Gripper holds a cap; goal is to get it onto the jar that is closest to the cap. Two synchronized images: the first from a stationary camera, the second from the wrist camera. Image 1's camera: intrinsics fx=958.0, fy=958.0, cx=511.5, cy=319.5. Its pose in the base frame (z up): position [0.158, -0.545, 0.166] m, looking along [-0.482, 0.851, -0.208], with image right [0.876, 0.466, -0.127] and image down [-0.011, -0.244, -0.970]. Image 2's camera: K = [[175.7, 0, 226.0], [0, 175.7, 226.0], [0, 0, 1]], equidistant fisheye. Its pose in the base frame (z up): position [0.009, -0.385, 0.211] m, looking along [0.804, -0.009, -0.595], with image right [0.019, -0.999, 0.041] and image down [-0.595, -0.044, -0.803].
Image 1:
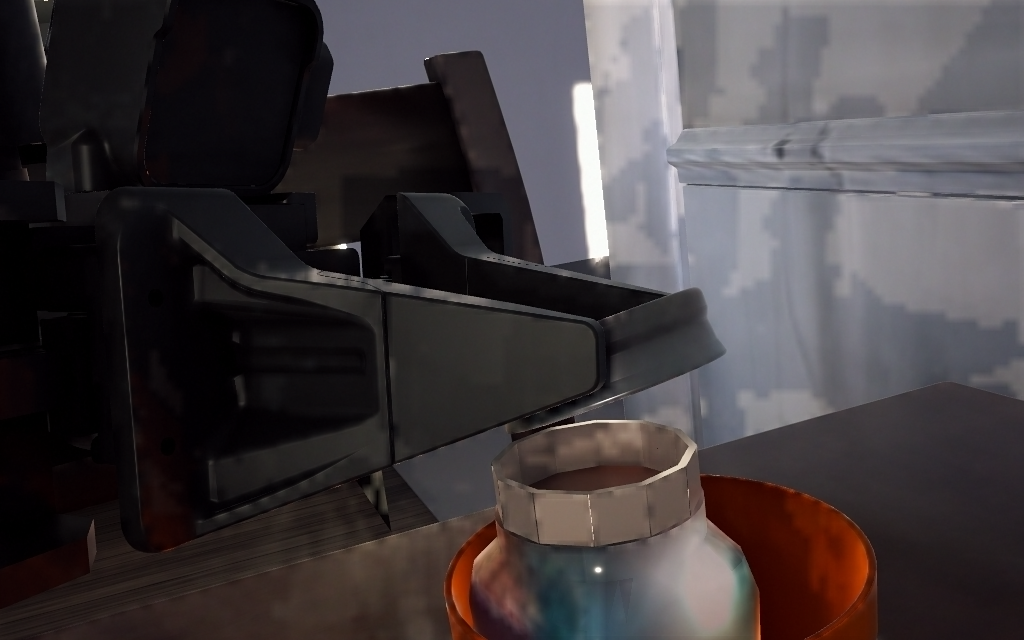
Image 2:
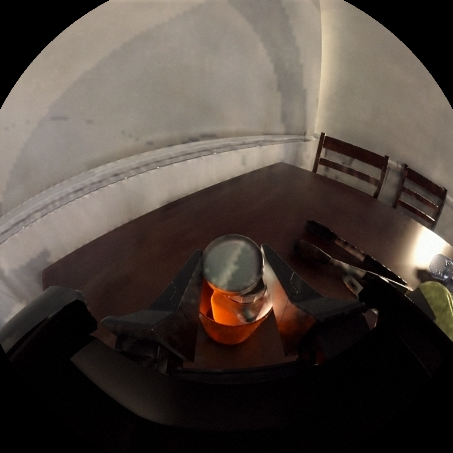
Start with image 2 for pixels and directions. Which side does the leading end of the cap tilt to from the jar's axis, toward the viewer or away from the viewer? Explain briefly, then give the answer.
If it were straight, the cap would be seen about 40° from end-on
It's seen about 21° from end-on
Its top leans 40 - 21 = 19° toward the viewer, so its leading end points away from the viewer
Final answer: Away
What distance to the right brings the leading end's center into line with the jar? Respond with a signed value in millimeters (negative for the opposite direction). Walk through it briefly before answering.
Leading end at (233, 267), jar at (245, 276)
Gap along the axis ≈ 8.1 mm
Pushed straight on, it lands at (232, 274)
Its miss has a component of 12.8 px to the left
Scale that way ≈ 1.34 px/mm
Offset = 12.8 / 1.34 = 9.6 mm
Final answer: +9.6
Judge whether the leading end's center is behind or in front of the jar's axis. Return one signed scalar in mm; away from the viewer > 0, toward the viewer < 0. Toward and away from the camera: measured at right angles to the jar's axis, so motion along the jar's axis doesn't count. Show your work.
Image 2: leading end at (233, 267), jar at (245, 276)
Image 1: leading end at (616, 393), jar at (592, 453)
Let g be the gap along the axis, d the offset away from image 2's camera, and s the offset to the right in image 2
s ≈ -9.6 mm
In image 2 it looks 4.7 mm out along the axis: 0.61 g + 0.79 d + 0.05 s = 4.7
In image 1 it looks 10.3 mm out along the axis: 0.94 g - 0.2 d - 0.29 s = 10.3
Solving: g = 8.1 mm, d = 0.3 mm
Final answer: +0.3
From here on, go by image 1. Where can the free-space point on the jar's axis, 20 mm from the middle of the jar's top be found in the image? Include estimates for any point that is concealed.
(579, 343)
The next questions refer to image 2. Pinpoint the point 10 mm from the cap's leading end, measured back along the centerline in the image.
(232, 262)
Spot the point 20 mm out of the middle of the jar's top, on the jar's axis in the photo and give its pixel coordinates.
(248, 258)
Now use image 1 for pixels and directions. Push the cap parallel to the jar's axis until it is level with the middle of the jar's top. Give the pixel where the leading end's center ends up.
(620, 435)
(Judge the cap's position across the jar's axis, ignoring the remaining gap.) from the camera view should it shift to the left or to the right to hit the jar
to the left
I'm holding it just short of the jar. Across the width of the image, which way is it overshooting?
To the right.
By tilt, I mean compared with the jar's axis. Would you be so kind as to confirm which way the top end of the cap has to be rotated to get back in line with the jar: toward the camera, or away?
Toward
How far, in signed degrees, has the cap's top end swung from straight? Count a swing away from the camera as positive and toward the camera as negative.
+14°
